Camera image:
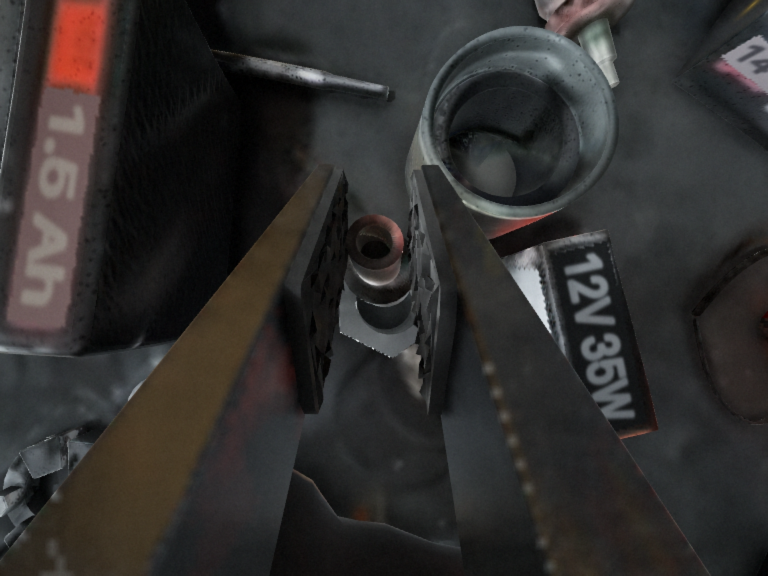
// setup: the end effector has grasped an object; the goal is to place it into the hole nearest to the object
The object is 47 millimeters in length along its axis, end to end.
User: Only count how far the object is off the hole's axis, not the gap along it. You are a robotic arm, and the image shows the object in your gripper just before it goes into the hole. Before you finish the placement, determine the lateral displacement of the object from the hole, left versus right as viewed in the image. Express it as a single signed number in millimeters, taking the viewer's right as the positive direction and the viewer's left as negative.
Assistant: -1.9 mm
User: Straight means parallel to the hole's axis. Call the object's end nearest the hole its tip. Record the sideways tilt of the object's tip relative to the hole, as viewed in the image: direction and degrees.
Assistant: Right, 6°
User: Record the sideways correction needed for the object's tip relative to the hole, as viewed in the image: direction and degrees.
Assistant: Left, 6°
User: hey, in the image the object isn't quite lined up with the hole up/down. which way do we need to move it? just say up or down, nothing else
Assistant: down
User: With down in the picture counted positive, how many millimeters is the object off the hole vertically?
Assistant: -7.3 mm
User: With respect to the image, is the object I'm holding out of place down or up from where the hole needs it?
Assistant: up
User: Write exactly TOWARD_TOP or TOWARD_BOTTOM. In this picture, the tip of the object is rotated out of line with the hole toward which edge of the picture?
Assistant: TOWARD_BOTTOM
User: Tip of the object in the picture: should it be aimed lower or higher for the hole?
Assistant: higher
